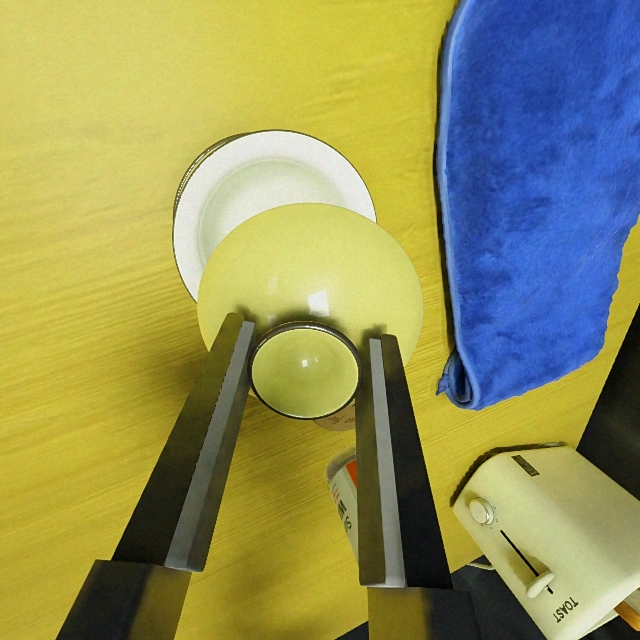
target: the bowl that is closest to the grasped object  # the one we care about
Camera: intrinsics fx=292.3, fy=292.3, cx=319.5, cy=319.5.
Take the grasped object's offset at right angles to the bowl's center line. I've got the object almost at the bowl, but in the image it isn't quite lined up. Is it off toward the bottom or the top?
bottom

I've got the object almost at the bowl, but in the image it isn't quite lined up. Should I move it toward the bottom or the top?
top

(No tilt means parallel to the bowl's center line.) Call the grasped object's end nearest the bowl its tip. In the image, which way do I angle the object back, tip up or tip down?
Tip up

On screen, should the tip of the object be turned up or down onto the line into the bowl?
up

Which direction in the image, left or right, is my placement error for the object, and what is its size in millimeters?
Left, 2.4 mm

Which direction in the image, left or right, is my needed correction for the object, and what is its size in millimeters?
Right, 2.4 mm

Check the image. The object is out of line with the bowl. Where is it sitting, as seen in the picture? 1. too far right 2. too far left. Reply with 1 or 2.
2

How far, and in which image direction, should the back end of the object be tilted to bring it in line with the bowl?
20° to the right

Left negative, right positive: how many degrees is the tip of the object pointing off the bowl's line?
20°
